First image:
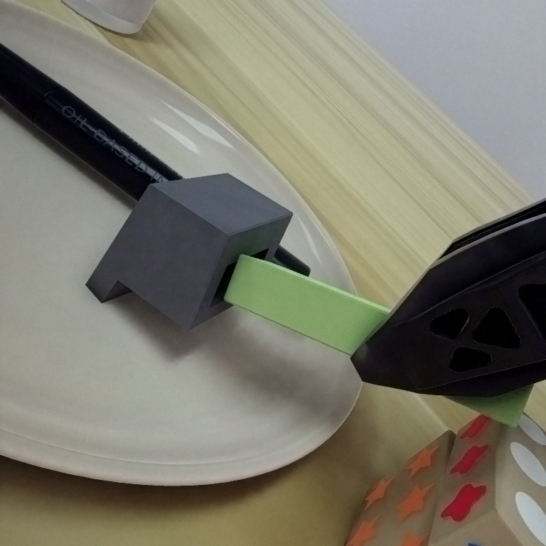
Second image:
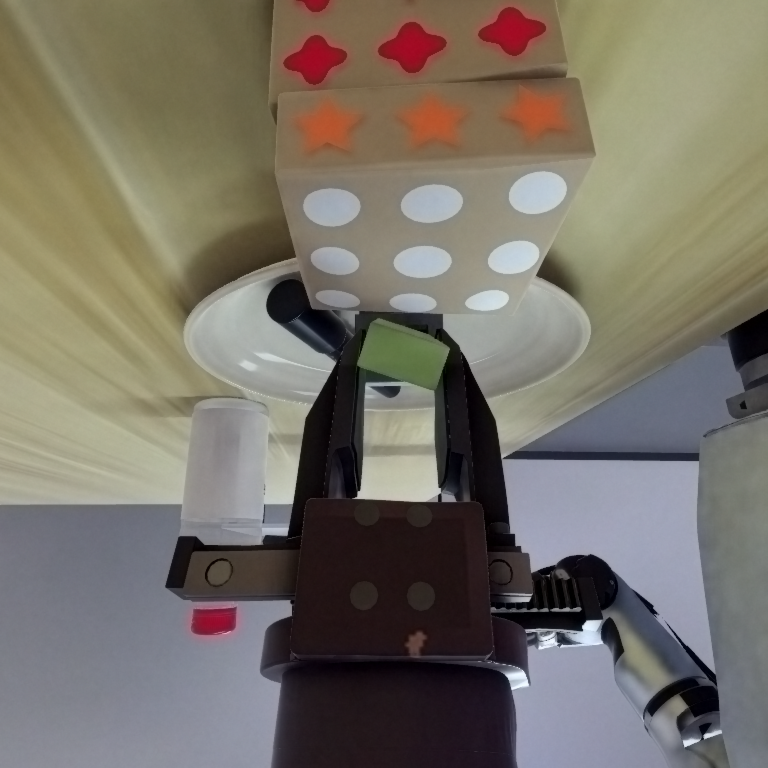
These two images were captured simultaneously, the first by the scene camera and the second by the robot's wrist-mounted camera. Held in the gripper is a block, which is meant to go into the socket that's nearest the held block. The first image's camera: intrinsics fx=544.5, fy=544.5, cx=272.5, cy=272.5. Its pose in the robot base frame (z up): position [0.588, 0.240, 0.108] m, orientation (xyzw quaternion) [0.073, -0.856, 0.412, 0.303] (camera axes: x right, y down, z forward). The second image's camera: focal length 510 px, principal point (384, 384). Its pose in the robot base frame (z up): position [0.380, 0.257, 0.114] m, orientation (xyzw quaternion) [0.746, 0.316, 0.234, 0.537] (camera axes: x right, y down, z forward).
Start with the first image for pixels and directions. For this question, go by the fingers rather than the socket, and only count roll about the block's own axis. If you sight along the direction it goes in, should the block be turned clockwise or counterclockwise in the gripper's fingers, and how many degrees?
Counterclockwise, 19 degrees
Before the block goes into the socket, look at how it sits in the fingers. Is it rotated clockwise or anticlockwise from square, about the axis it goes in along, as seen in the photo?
It's rotated clockwise from square.
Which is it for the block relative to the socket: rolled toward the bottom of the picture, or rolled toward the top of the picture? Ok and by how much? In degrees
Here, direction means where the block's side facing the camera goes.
up, 19°
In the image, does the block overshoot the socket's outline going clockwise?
Yes.
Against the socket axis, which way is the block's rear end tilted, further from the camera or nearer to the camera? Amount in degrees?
nearer, 6°
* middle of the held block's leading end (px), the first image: (248, 279)
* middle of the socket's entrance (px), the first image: (240, 276)
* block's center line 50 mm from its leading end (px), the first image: (425, 353)
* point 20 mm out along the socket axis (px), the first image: (300, 316)
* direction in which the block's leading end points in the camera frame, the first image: [-0.86, -0.35, 0.36]
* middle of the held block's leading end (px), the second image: (399, 341)
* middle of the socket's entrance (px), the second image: (400, 341)
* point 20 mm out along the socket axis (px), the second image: (400, 333)
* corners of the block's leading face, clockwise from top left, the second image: (377, 317), (430, 334), (420, 364), (368, 347)
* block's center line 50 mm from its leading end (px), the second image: (401, 350)
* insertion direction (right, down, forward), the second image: [0.03, 0.07, 1.00]
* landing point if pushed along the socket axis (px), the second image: (399, 341)
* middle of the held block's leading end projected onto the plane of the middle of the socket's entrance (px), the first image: (241, 275)
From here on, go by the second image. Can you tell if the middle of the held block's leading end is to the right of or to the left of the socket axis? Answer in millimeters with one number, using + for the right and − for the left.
-0.4
